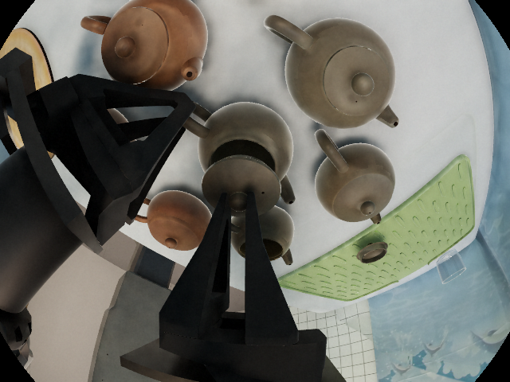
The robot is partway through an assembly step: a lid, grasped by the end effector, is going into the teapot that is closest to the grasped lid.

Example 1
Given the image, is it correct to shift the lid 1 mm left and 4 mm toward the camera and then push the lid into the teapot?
Yes. It's already straight, so go ahead.
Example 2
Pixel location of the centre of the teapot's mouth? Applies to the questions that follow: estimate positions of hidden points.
[242, 168]
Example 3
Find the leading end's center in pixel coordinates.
[242, 181]
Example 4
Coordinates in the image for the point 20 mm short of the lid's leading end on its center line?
[239, 202]
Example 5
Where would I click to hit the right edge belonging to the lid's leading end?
[273, 185]
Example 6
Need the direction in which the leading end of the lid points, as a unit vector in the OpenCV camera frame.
[0.04, -0.68, 0.73]
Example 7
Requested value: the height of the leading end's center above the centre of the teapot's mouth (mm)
9 mm
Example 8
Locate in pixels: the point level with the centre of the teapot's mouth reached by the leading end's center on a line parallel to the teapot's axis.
[243, 173]
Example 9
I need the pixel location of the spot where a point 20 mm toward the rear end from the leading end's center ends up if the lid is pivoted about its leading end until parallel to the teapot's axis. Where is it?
[239, 202]
